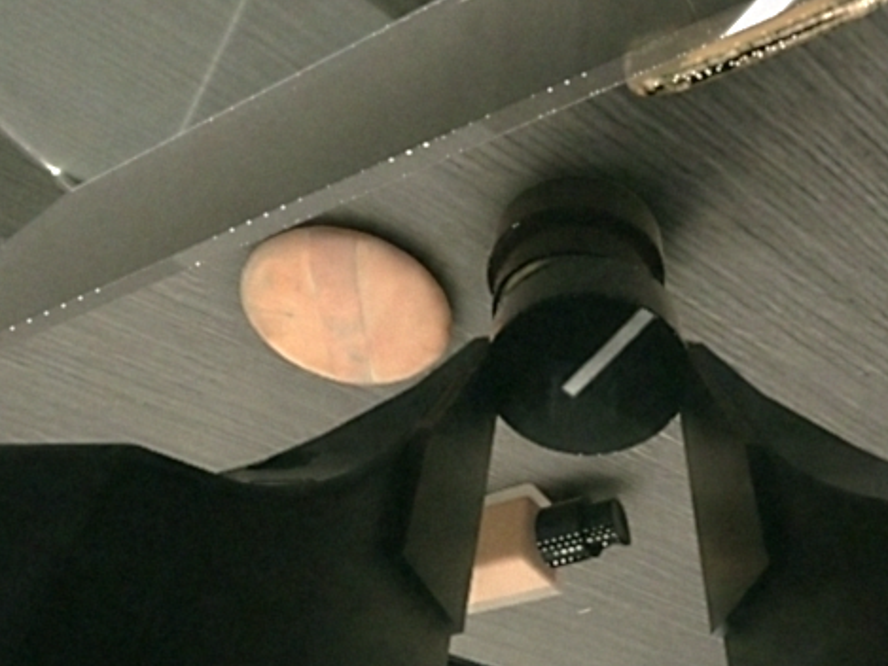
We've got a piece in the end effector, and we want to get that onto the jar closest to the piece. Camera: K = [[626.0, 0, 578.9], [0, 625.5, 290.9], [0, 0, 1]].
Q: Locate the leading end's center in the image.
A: (587, 339)
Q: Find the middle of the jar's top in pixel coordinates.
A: (574, 317)
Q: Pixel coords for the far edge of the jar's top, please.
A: (572, 374)
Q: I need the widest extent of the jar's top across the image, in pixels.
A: 166
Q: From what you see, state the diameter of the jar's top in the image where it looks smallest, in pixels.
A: 122
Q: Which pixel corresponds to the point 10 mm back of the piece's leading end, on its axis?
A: (587, 365)
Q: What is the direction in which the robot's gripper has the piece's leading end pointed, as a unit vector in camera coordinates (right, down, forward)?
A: [0.02, -0.52, 0.86]
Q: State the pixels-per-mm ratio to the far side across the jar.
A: 3.1
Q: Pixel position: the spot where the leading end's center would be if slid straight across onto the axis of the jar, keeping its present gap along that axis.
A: (573, 330)
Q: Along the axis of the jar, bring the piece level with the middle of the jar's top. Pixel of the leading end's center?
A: (587, 326)
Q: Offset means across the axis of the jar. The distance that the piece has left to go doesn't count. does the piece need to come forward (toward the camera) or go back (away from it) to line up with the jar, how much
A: forward, 2.8 mm
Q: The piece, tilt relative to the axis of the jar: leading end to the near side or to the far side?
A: far side
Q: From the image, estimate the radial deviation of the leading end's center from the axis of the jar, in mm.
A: 4.3
